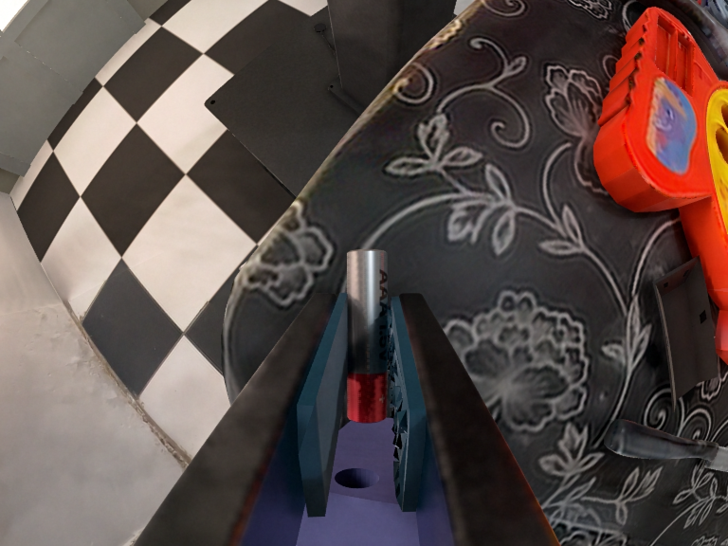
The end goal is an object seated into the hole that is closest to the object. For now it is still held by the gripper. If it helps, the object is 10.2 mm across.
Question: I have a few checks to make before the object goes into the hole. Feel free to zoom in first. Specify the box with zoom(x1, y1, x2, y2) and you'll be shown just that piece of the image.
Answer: zoom(230, 290, 480, 540)
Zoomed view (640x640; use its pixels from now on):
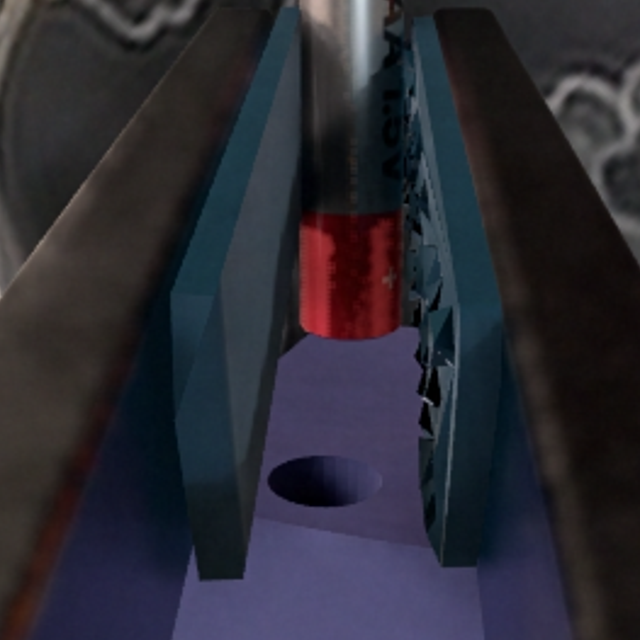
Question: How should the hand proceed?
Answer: Move the object 2.4 mm left and 9.0 mm to the near side. Then push it straight in.
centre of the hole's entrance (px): [324, 480]
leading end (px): [351, 335]
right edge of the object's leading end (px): [401, 335]
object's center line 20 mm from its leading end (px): [351, 144]
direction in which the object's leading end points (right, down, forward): [0.00, 1.00, -0.07]
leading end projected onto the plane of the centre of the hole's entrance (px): [349, 441]
